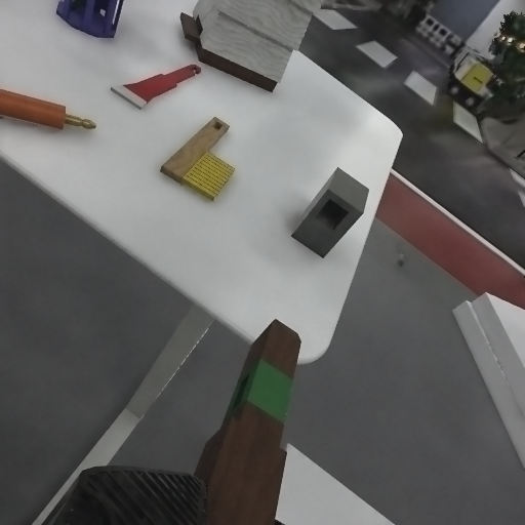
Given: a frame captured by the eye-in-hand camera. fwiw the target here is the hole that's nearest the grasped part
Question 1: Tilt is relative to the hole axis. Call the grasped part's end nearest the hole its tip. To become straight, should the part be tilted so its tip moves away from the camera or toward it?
It should be tilted so its tip moves toward the camera.

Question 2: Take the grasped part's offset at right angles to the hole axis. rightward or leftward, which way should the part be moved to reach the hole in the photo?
rightward

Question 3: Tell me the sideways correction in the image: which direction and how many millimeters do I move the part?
Right, 3.0 mm

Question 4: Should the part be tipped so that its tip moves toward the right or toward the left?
Its tip should move toward the right.

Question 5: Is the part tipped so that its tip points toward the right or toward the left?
Its tip points toward the left.

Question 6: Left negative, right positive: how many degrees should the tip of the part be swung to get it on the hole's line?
4°
